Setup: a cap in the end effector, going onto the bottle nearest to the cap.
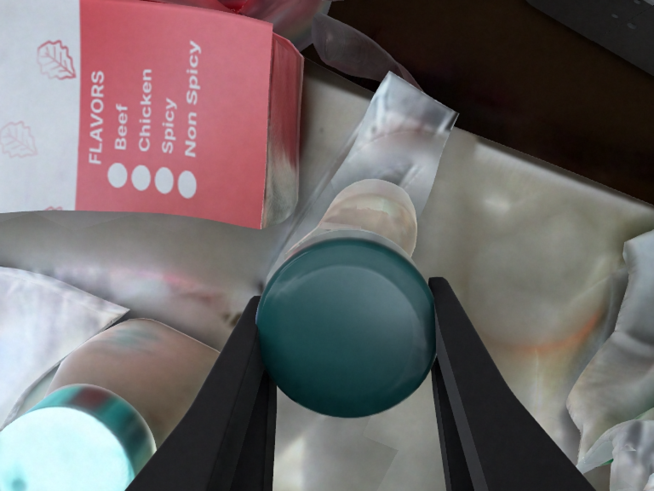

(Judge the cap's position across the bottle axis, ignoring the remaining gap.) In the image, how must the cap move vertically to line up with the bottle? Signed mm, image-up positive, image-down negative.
+0.6 mm
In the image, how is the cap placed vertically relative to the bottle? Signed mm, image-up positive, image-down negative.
-0.6 mm
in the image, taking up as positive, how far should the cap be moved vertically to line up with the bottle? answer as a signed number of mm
+0.6 mm
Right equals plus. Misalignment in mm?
5.2 mm
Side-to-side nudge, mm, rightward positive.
-5.2 mm
